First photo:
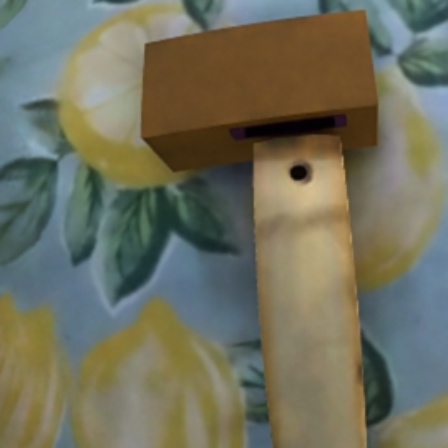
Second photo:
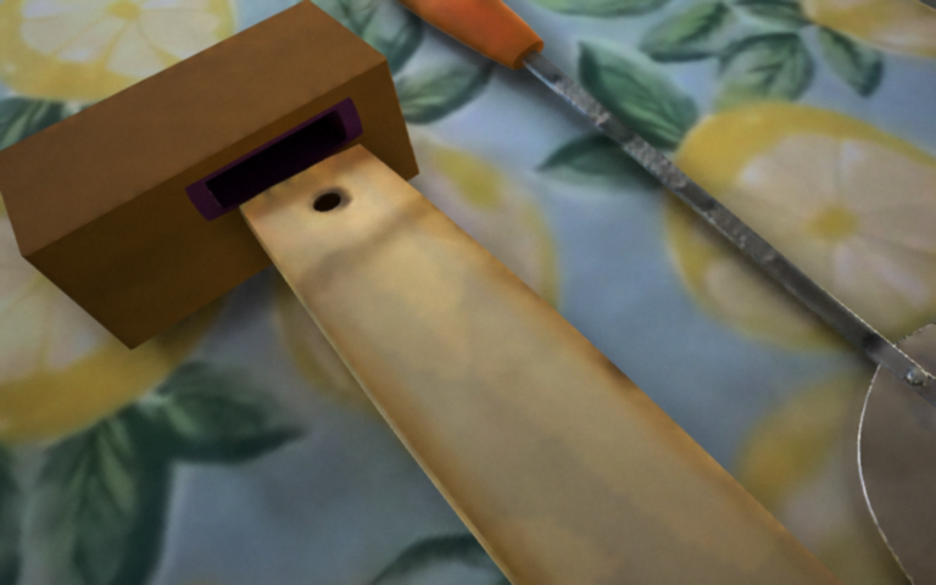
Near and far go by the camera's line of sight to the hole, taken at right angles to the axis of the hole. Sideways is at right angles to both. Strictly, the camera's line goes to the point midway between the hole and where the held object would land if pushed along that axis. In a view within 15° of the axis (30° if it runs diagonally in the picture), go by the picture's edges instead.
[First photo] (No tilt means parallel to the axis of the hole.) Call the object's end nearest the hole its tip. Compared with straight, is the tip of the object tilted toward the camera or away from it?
The tip is tilted 4° away from the camera.
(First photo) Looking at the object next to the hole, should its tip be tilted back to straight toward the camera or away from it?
Its tip should be tilted back toward the camera.
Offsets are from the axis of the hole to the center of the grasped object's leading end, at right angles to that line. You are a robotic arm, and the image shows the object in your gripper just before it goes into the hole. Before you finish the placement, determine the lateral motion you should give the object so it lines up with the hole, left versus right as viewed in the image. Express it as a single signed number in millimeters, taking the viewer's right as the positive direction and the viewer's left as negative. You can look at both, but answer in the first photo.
-1.7 mm
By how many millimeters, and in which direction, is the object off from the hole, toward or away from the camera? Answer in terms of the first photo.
5.9 mm away from the camera
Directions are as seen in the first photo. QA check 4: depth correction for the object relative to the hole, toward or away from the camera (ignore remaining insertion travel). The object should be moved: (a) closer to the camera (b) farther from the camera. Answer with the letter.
a
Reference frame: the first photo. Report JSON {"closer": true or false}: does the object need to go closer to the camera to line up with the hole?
{"closer": true}
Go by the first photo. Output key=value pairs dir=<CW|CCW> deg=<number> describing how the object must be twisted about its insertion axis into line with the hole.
dir=CCW deg=3
